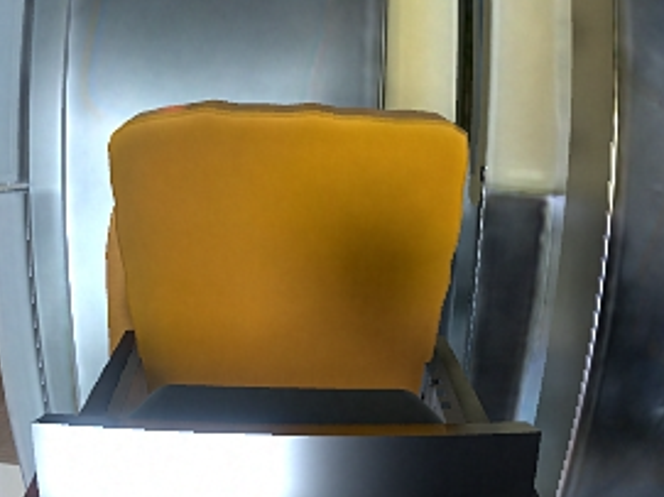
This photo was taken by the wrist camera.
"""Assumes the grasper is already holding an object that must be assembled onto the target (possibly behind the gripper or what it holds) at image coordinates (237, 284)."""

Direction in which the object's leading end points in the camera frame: [-0.04, -0.51, 0.86]
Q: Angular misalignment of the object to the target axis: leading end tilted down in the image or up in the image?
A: Up
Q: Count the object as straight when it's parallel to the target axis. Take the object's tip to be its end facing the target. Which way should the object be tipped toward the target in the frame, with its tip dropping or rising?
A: dropping
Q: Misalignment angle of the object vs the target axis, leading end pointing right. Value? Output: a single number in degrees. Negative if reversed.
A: 0
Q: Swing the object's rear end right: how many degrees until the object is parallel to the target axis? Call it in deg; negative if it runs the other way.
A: 0
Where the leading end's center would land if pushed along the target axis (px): (286, 265)
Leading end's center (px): (284, 282)
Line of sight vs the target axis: 14°
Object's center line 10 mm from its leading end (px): (283, 303)
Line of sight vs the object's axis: 27°
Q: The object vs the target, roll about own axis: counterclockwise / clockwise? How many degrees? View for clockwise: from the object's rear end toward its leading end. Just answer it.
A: Counterclockwise, 1°
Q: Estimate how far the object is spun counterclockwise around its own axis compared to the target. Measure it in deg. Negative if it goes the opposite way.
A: 1
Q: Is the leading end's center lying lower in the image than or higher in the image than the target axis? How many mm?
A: Higher, 5.0 mm
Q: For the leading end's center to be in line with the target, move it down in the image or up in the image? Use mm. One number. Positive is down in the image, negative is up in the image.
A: 5.0
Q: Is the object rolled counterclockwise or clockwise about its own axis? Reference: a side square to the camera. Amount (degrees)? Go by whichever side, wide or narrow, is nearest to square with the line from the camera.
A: 0°
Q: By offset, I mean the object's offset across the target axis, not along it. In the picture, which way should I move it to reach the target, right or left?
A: left
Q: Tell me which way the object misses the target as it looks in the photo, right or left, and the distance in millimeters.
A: Right, 13.0 millimeters
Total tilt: 15°
